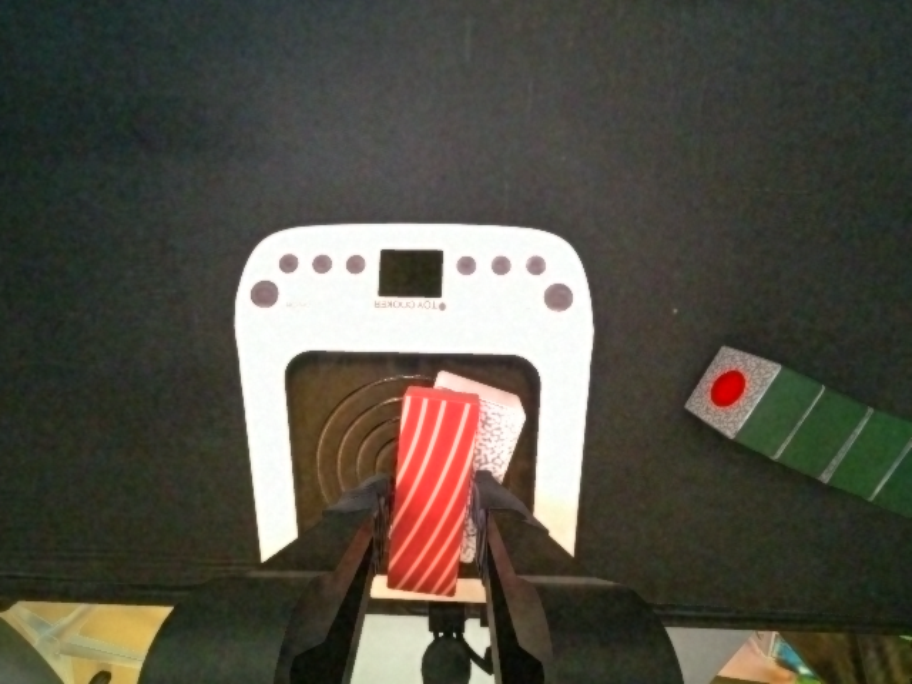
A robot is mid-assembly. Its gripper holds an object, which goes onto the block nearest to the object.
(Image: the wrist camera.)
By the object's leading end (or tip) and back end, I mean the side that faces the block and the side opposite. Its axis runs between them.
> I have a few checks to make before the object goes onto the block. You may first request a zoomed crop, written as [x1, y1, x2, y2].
[280, 260, 610, 590]
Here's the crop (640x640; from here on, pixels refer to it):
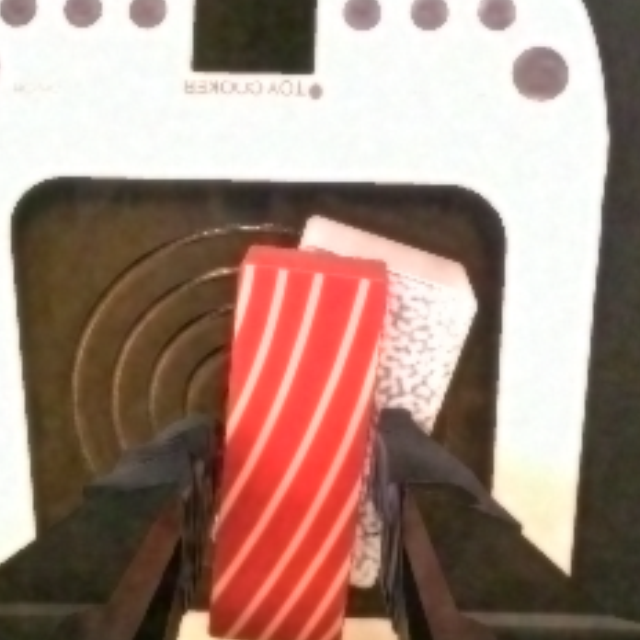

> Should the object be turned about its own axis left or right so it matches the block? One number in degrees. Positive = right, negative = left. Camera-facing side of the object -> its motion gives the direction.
11

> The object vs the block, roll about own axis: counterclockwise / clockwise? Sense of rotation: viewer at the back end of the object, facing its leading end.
counterclockwise

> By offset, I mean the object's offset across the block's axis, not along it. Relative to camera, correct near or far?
Far

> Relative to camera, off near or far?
Near

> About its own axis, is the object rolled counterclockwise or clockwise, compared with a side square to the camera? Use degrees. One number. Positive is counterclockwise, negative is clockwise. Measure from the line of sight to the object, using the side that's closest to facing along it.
3
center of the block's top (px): (338, 425)
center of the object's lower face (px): (298, 437)
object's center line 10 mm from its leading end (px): (292, 469)
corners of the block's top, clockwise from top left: (299, 238), (484, 295), (372, 594), (204, 545)
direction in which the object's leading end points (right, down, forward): [0.04, -0.20, 0.98]
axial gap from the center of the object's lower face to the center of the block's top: 10.7 mm
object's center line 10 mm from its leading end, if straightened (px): (292, 469)
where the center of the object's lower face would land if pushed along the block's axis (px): (303, 407)
